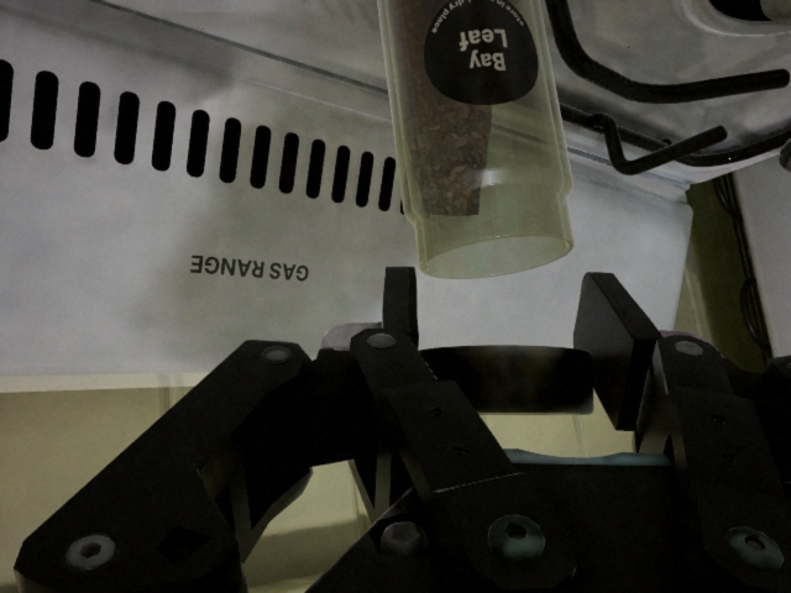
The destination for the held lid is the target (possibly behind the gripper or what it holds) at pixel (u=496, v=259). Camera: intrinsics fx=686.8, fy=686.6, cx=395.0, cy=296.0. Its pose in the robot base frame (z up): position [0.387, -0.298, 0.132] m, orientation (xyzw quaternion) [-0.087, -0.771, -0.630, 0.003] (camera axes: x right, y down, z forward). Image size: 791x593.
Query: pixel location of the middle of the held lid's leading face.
[497, 354]

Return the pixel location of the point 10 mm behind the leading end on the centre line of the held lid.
[497, 396]

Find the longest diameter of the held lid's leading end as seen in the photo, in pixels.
184

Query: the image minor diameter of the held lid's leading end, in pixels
18

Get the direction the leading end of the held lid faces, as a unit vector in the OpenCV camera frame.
[0.01, -0.98, 0.18]

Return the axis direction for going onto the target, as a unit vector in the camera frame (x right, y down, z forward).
[-0.11, -0.97, 0.21]

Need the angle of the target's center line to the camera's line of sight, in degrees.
76

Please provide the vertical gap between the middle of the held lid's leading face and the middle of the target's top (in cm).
2.31

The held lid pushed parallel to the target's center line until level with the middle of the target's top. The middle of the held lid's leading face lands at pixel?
[483, 262]

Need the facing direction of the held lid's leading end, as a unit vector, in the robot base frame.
[-0.13, -0.01, -0.99]

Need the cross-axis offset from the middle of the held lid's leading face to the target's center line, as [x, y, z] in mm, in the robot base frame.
[-3.2, -0.5, 0.0]

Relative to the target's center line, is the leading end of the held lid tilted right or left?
Right

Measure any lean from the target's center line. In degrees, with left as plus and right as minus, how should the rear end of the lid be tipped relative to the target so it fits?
-7°

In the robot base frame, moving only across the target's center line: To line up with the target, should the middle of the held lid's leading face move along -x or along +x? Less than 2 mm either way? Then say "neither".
-x

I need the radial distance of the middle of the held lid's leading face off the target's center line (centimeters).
0.32
